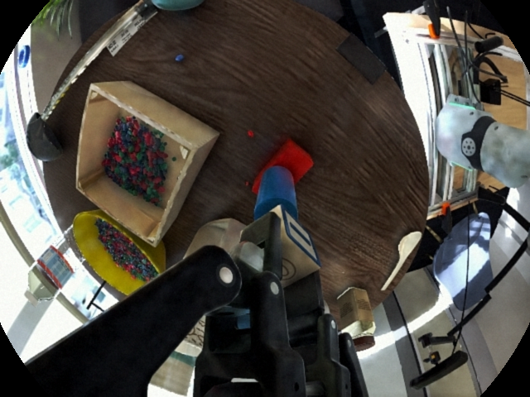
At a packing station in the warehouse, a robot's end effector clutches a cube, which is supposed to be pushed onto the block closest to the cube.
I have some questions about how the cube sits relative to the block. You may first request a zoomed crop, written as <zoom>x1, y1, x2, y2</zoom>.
<zoom>220, 170, 340, 290</zoom>
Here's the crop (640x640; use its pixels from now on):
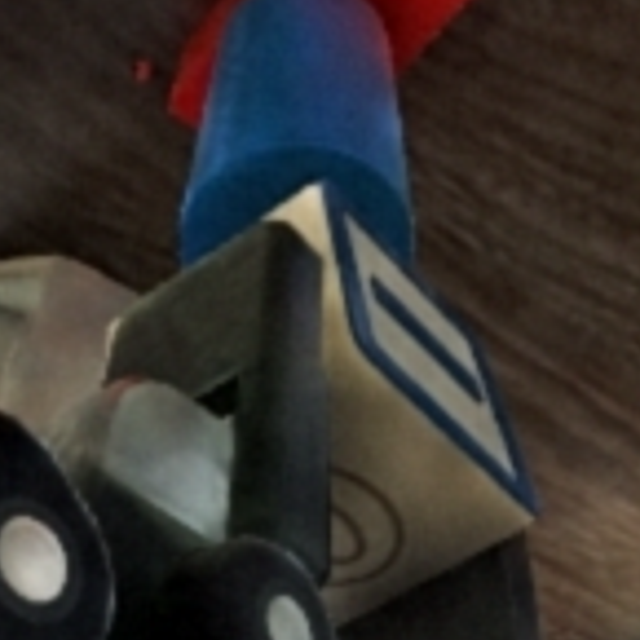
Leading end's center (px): x=294, y=334
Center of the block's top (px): x=295, y=252
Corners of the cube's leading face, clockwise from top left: x=101, y=325, x=325, y=167, x=478, y=339, x=267, y=468
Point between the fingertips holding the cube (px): x=325, y=379
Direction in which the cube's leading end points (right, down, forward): [-0.02, -0.47, 0.88]
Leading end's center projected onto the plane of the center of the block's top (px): x=297, y=256
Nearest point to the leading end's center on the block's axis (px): x=291, y=330
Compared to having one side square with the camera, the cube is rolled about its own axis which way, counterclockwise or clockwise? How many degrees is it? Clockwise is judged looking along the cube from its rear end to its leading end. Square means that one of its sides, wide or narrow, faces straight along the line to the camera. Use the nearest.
Counterclockwise, 33 degrees
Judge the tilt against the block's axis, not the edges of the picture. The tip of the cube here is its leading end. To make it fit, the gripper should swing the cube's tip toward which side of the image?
Right
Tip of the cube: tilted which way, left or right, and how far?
6° to the left
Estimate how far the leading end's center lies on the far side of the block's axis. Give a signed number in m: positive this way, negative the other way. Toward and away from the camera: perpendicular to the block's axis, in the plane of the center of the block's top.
+0.0005
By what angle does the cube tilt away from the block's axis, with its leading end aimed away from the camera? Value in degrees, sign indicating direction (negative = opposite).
+1
